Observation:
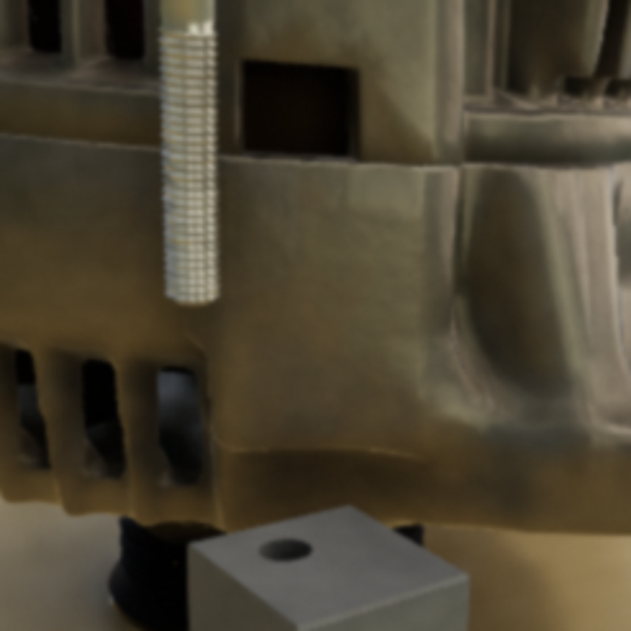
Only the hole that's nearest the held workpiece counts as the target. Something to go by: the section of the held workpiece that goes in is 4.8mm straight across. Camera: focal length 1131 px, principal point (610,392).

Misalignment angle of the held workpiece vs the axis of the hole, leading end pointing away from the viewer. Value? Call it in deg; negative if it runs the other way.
6.6
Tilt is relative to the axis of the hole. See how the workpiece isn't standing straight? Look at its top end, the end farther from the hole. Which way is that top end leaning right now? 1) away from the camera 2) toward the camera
2
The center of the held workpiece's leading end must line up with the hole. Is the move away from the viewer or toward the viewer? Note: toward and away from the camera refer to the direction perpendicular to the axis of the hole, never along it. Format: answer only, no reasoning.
away
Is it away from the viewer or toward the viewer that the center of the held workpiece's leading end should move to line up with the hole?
away
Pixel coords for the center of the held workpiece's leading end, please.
(193,300)
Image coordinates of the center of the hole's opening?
(285,550)
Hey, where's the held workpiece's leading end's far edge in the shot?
(194,292)
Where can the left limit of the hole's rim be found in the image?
(257,551)
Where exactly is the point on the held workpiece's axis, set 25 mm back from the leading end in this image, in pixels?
(188,21)
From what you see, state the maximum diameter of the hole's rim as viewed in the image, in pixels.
55 px
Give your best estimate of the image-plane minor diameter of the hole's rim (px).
22 px
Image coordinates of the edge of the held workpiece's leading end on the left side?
(165,299)
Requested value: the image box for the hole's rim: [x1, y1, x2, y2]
[257, 539, 312, 561]
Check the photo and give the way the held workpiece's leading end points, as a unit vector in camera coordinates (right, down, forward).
[-0.12, 0.92, 0.38]
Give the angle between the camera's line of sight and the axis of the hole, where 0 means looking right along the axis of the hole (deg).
65.6°
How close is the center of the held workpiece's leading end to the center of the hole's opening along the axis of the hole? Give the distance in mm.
27.1 mm
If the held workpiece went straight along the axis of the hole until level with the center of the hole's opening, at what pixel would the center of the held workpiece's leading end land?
(198,566)
